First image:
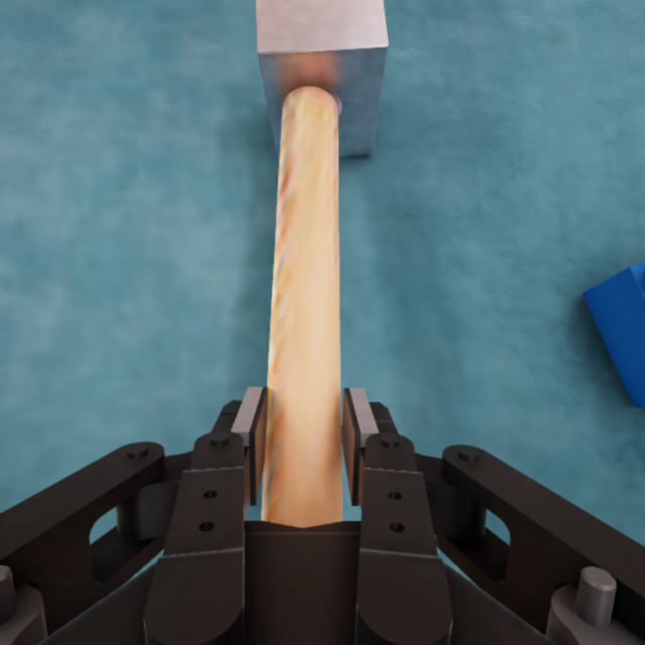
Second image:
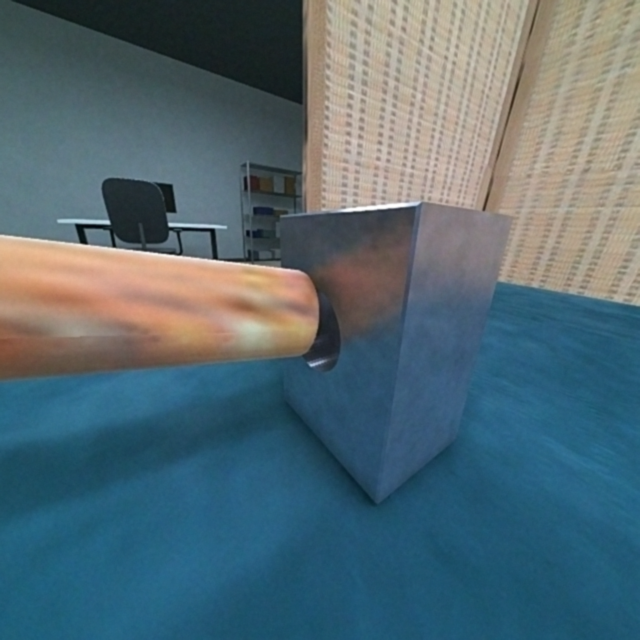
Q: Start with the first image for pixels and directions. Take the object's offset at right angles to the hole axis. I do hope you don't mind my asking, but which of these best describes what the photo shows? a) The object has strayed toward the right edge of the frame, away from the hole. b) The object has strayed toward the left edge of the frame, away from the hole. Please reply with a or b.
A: b
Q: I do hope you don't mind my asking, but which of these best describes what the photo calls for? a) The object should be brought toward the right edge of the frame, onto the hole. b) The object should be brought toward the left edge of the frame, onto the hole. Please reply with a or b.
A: a
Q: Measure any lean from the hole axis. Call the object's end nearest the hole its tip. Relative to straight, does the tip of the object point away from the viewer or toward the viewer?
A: away
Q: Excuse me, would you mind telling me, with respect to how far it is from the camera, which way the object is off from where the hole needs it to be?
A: Too near the camera
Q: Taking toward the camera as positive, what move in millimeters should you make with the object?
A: -5.8 mm
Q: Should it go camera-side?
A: No.
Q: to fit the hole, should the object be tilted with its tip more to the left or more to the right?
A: left
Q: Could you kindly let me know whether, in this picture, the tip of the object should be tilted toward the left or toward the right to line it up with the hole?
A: The tip should be tilted toward the left.
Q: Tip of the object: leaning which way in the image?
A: Right
